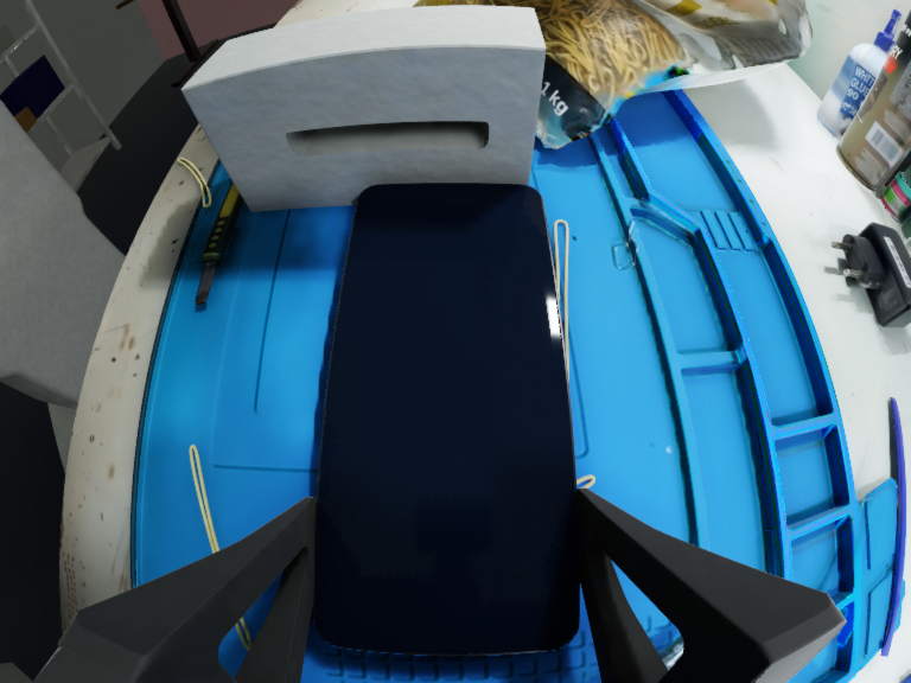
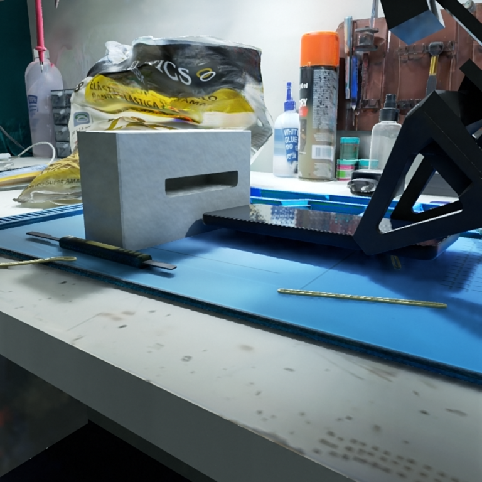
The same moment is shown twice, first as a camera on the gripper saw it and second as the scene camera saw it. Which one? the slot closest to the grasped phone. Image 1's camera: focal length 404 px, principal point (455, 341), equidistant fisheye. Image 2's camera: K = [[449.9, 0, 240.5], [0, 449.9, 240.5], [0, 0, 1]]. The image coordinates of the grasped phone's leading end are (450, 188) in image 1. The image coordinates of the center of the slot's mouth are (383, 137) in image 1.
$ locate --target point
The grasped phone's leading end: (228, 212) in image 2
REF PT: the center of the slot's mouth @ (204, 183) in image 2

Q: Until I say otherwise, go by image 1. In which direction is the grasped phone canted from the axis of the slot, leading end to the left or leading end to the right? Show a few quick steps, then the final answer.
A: Leading end at (450, 188)
50 mm back along its center line: (448, 289)
If it were straight, that would be at (440, 290)
The difference has a component of 7.2 px to the right
At about 2.89 px/mm, that's 7.2 / 2.89 = 2.5 mm
Its rear end leans asin(2.5 / 50) = 3° that way, so its leading end points to the left
=> Left
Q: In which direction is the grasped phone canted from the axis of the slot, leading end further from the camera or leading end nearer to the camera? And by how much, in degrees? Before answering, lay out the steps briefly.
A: If it were straight, the grasped phone would be seen about 44° from end-on
It's seen about 43° from end-on
Its rear end leans 44 - 43 = 1° nearer to the camera, so its leading end points further from the camera
=> 1° further
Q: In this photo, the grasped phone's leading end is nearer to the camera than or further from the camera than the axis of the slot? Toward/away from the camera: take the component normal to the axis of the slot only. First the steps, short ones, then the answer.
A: Image 1: leading end at (450, 188), slot at (383, 137)
Image 2: leading end at (228, 212), slot at (204, 183)
Let g be the gap along the axis, d the offset away from image 1's camera, and s the offset to the right in image 1
s ≈ 29.6 mm
In image 1 it looks 13.3 mm out along the axis: 0.63 g + 0.77 d - 0.12 s = 13.3
In image 2 it looks 21.3 mm across the axis (down is positive): 1.0 d + 0.06 s = 21.3
Solving: g = 2.9 mm, d = 19.5 mm
=> Further
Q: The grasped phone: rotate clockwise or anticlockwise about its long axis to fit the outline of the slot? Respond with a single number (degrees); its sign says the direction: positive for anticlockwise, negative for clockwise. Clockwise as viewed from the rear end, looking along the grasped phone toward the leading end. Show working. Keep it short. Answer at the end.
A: Across its leading end, its midline runs from (370, 190) to (530, 190)
Matched to the slot, that would run from (370, 192) to (531, 188)
So it's rolled about 2° clockwise
=> 2
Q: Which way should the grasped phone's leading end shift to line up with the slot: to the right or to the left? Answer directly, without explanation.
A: Left
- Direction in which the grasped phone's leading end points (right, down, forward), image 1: [0.00, -0.91, 0.42]
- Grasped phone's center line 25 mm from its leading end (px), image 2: (254, 216)
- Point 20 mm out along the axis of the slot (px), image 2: (225, 185)
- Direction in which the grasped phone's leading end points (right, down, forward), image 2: [-0.81, -0.14, 0.57]
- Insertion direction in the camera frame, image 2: [-0.78, -0.17, 0.61]
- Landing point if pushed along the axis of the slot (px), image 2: (225, 212)
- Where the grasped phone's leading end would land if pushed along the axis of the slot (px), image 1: (450, 184)
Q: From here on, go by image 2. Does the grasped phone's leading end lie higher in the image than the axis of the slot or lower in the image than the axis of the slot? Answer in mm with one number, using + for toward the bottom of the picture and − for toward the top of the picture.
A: 20.1
